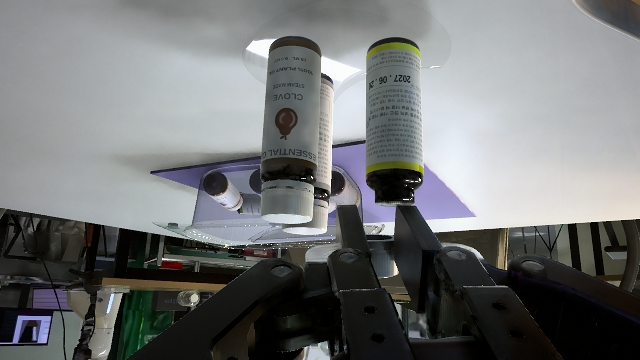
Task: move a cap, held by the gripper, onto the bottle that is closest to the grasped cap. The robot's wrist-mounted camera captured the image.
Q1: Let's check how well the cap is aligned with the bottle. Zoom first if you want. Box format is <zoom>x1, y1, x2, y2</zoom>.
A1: <zoom>280, 160, 420, 300</zoom>
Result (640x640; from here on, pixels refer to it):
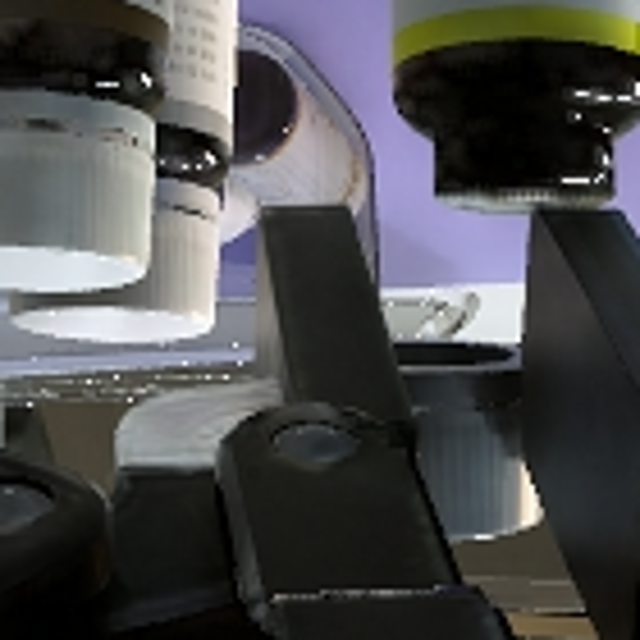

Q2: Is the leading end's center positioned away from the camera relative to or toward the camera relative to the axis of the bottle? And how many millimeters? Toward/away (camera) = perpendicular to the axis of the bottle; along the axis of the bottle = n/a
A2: toward, 5.6 mm

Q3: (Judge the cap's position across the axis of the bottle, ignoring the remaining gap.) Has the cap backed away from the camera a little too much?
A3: No

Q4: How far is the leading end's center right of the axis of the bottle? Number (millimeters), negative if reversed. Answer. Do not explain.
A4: -9.1

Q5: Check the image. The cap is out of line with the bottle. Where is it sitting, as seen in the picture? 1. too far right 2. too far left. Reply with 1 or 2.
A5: 2

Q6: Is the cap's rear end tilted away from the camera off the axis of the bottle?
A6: yes

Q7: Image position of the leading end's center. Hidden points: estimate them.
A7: (418, 353)

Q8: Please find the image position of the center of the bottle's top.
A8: (523, 196)

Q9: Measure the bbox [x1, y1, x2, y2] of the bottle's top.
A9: [433, 175, 615, 215]

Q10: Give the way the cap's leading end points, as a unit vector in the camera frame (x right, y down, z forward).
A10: [0.00, -1.00, -0.01]

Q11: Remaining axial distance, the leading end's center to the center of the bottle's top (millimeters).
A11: 14.9 mm

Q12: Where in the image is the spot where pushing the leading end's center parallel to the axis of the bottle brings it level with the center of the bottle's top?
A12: (418, 181)

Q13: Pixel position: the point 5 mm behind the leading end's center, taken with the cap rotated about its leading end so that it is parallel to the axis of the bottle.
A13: (417, 412)

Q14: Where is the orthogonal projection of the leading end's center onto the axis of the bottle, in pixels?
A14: (525, 364)

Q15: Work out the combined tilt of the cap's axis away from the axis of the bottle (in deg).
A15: 16°
